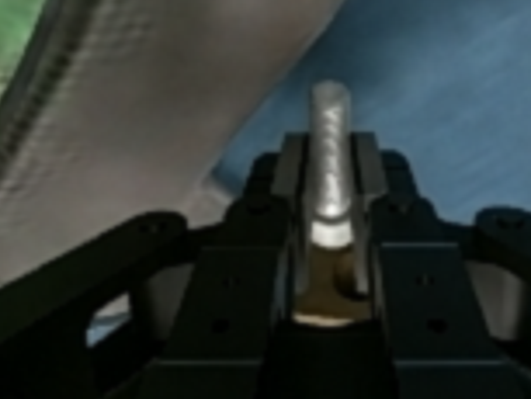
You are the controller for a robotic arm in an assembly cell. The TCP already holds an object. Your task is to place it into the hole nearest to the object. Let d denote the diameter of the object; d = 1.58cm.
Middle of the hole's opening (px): (359, 275)
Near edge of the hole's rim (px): (365, 301)
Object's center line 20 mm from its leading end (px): (330, 177)
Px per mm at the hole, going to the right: 3.3
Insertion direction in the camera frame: [0.16, 0.77, 0.62]
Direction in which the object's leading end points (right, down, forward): [0.04, 0.80, 0.60]
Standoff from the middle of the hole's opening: 22.1 mm

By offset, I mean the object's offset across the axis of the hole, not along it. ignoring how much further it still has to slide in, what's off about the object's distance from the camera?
it's too far

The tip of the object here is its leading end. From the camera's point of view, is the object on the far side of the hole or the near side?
The far side

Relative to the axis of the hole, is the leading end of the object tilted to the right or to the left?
Left

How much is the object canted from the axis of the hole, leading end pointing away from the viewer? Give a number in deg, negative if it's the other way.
-1
